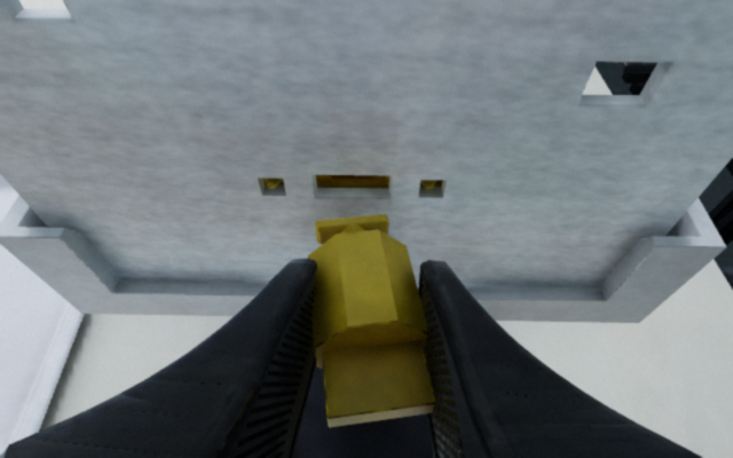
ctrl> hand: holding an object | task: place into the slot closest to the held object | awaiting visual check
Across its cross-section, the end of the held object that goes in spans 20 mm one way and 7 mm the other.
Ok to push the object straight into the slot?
No. Tilt the object's rear end 9° left and 2° away from the camera, pivoting on its leading end. Shift the object 3.8 mm toward the camera. Then guide it straight in.

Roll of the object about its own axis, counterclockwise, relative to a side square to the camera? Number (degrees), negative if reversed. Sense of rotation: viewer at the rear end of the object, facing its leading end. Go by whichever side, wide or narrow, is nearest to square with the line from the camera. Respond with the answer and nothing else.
-5

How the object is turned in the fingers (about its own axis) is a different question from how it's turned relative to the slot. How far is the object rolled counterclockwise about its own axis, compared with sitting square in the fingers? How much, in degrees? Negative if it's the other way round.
-1
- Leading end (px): (351, 223)
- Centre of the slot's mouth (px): (351, 188)
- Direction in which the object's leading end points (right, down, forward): [-0.14, -0.75, 0.64]

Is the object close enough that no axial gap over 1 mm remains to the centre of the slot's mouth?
No
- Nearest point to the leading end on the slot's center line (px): (350, 214)
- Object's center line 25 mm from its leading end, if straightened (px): (347, 301)
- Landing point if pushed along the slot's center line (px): (352, 197)
